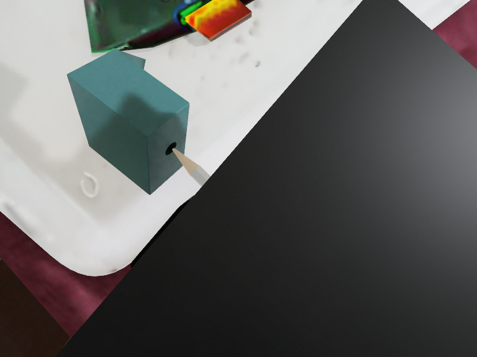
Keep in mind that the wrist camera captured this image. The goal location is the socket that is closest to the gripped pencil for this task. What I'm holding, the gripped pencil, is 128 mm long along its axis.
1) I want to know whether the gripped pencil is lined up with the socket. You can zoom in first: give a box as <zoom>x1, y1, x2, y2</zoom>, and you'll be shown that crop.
<zoom>130, 110, 230, 210</zoom>
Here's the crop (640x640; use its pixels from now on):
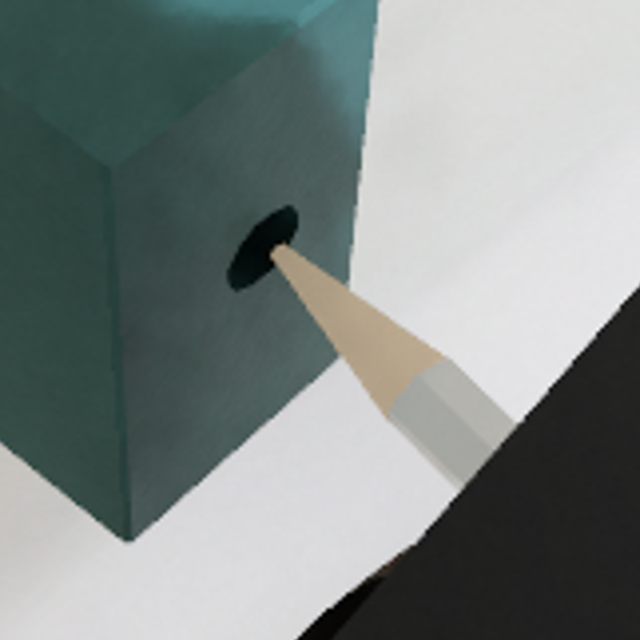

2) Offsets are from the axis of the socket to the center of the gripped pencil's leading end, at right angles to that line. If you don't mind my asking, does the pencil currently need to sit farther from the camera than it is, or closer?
closer

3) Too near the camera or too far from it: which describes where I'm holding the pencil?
Too far from it.

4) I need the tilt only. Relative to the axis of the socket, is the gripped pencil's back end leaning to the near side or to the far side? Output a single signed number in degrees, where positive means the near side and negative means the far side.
0

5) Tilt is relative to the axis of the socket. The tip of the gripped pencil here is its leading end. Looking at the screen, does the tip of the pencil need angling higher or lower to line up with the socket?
Lower

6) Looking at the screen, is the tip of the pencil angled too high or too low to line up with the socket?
Too high

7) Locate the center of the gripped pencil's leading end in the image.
(277, 250)

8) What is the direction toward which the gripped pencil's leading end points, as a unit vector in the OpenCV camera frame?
[-0.71, -0.68, 0.17]

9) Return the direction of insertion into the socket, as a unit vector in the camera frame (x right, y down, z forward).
[-0.79, -0.59, 0.17]

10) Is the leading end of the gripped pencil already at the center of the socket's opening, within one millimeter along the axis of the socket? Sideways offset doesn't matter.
yes

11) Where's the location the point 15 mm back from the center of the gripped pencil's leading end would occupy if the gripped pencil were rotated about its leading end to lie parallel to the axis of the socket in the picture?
(448, 380)

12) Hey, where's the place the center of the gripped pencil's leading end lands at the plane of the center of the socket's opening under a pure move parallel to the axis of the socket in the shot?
(276, 249)
